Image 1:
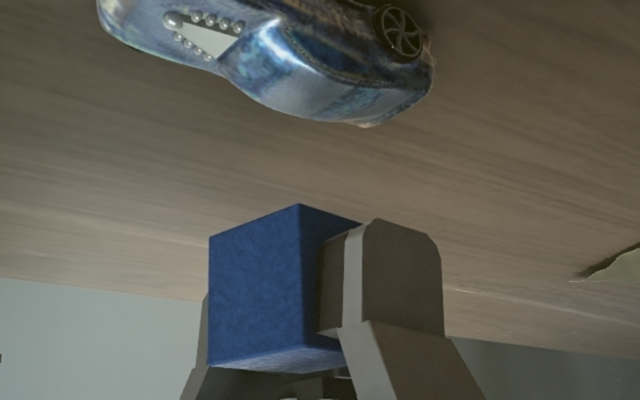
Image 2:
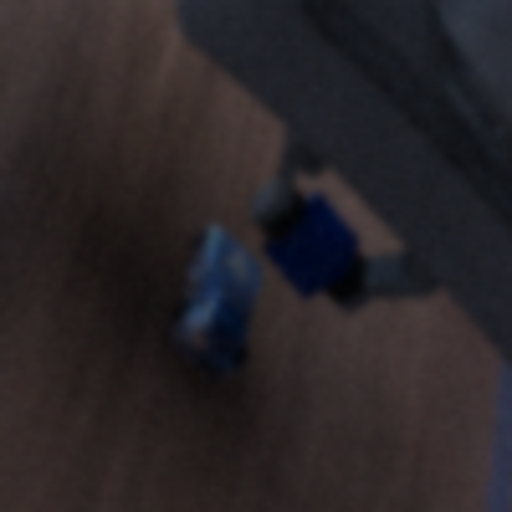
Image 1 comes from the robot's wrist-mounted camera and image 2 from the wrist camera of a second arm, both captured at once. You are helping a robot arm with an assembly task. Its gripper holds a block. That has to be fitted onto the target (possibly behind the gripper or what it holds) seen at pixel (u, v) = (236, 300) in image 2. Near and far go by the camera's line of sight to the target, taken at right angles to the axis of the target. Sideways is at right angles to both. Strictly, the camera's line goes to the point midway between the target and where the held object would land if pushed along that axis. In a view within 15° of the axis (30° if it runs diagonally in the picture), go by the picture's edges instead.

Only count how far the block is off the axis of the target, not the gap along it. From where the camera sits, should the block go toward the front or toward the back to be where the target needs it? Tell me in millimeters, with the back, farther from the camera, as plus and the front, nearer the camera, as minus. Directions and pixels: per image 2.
-6 mm
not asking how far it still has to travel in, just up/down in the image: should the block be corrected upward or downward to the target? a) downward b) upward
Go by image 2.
a
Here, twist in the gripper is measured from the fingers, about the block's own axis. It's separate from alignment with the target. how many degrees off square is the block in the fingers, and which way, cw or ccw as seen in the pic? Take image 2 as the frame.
9° cw
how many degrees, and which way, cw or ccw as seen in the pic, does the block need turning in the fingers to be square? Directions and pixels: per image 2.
9° ccw
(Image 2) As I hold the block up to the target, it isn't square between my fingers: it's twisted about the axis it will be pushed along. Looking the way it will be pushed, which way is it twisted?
Clockwise
